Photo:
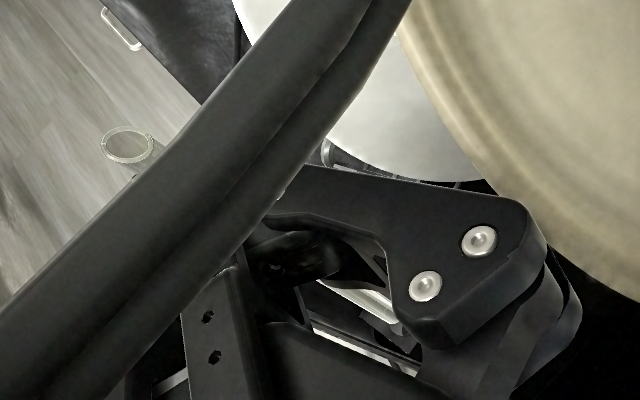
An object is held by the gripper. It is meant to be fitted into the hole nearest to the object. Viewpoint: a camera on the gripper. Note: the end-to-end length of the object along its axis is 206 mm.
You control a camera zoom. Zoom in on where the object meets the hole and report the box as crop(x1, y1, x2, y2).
crop(350, 260, 450, 360)
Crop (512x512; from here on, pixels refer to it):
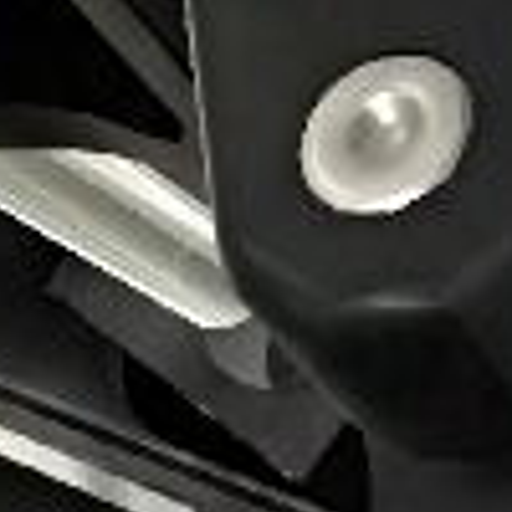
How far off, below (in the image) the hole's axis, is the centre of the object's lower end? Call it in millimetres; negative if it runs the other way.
-4
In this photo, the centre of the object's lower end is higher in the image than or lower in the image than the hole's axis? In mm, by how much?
Higher, 4 mm
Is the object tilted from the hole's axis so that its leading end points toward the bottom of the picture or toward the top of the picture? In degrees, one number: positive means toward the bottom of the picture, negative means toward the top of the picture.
-1
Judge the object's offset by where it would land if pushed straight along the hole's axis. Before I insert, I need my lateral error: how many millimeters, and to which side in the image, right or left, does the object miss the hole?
5 mm, left
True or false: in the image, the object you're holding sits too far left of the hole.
True
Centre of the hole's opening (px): [271, 315]
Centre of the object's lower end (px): [220, 277]
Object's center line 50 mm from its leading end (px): [35, 159]
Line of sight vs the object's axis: 21°
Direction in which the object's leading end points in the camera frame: [0.41, 0.35, 0.84]
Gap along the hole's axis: 0 mm
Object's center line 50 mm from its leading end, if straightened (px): [32, 151]
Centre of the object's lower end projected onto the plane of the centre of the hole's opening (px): [220, 277]
